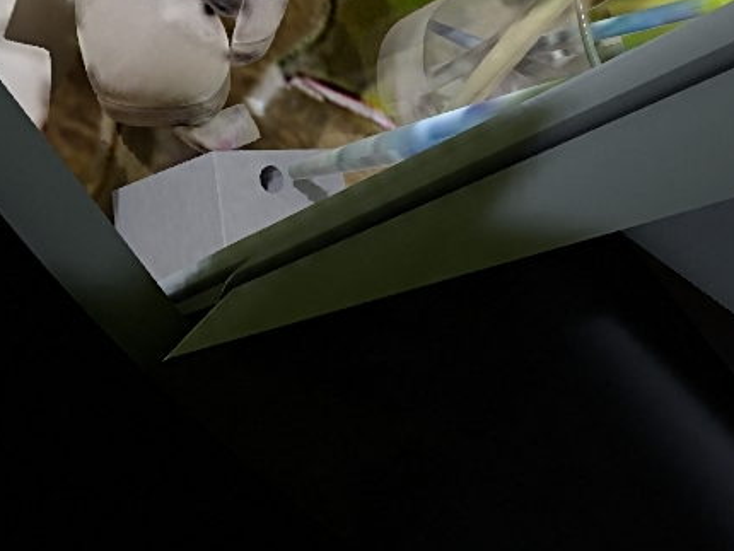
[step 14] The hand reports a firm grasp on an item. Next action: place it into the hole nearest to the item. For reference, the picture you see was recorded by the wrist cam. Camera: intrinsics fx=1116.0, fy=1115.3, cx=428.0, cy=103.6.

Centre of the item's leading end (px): (296, 171)
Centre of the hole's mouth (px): (271, 179)
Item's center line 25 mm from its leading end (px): (339, 161)
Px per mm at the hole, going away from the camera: 3.8
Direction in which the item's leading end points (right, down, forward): [-0.44, 0.13, 0.89]
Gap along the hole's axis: 3.4 mm
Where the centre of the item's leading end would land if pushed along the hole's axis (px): (287, 174)
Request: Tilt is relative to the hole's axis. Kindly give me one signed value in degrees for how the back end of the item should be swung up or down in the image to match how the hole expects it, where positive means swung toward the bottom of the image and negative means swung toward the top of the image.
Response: -2°
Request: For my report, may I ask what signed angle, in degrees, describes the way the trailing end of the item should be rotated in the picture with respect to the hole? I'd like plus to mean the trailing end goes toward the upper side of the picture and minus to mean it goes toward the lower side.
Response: +2°
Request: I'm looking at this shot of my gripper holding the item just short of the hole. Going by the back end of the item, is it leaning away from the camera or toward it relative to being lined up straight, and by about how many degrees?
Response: Toward the camera, 17°
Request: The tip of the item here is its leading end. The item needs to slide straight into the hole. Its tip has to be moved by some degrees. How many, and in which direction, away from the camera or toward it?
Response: 17 degrees, toward the camera.
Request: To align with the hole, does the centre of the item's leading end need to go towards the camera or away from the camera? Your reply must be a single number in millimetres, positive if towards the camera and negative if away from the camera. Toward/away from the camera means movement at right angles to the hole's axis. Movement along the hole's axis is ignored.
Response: 4.2
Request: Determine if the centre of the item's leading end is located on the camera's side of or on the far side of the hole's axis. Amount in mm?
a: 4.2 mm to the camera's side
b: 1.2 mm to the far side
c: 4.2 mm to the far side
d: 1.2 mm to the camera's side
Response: c
